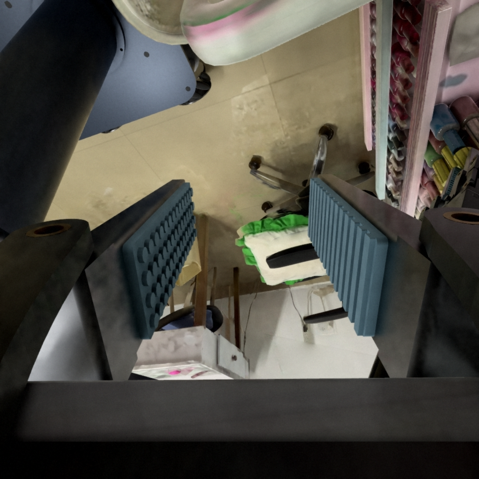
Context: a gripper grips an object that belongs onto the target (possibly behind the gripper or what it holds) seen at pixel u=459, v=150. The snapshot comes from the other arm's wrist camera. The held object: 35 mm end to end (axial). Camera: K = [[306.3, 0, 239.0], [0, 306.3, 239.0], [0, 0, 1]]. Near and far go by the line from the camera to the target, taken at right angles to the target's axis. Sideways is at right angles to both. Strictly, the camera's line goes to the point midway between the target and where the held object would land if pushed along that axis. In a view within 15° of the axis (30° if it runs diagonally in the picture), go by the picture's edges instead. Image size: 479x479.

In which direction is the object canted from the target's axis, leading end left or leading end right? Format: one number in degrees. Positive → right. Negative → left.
-3
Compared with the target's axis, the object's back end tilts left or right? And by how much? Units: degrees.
3° right
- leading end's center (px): [462, 153]
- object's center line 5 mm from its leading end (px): [464, 156]
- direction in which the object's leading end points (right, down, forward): [-0.08, -0.83, 0.56]
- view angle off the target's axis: 52°
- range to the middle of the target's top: 48.3 cm
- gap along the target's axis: 5 mm
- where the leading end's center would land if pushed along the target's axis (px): [461, 150]
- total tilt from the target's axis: 4°
